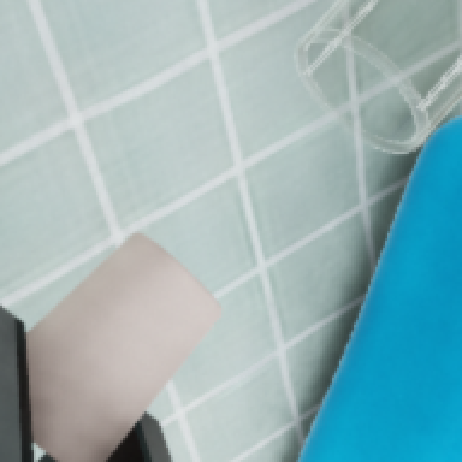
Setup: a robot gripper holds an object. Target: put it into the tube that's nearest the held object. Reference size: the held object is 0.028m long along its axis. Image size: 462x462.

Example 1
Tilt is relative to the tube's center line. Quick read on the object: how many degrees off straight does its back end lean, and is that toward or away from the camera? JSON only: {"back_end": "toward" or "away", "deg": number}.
{"back_end": "away", "deg": 2}
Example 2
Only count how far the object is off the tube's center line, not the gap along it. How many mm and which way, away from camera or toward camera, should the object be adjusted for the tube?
4 mm toward the camera.
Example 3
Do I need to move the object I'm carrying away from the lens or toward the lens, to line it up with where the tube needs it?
I need to move it toward the lens.
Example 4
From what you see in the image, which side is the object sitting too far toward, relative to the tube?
The left
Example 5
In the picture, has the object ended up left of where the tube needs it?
Yes
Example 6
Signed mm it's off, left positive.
2 mm
